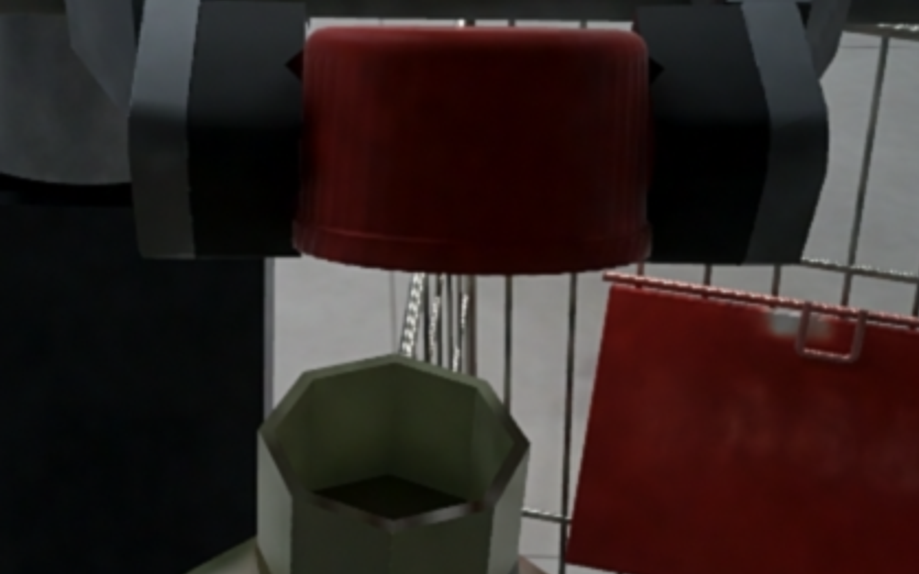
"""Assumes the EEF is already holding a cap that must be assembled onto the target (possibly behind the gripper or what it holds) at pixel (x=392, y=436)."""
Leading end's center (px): [469, 247]
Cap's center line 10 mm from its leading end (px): [472, 133]
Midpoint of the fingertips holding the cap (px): [472, 221]
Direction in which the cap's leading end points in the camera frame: [-0.01, 0.99, 0.13]
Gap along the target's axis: 21 mm
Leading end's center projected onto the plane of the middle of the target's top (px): [453, 436]
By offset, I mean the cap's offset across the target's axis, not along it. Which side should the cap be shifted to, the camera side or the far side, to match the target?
The camera side, 1 mm.
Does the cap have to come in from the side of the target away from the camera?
Yes
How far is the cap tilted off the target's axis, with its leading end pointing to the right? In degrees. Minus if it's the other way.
3
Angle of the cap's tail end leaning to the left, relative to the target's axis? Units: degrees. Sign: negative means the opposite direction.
3
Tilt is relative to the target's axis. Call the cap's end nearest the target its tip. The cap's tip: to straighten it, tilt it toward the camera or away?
Away, by 26°.
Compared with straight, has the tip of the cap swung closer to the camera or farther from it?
closer
